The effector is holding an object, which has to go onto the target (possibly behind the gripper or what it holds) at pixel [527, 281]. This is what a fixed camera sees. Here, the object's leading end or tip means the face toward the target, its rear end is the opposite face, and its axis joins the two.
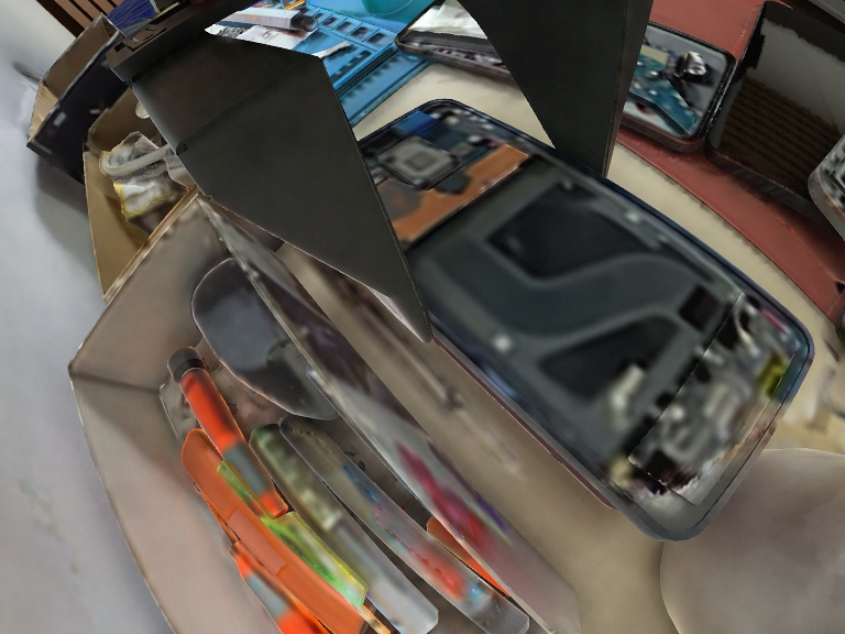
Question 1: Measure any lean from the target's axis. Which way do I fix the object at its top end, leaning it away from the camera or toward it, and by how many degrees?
Toward the camera, 11.9°
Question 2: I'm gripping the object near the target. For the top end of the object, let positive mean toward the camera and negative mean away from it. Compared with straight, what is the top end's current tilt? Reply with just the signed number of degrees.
-11.9
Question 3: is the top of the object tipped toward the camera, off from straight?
no
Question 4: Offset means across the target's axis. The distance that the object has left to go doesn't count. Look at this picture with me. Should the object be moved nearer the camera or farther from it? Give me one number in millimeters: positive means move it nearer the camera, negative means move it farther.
-3.8 mm
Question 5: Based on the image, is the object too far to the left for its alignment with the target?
No
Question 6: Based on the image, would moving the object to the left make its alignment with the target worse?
No
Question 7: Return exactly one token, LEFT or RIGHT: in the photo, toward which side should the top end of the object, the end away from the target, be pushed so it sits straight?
LEFT
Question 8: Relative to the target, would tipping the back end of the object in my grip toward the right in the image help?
No
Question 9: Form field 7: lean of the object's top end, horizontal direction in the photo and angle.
Right, 7.7°
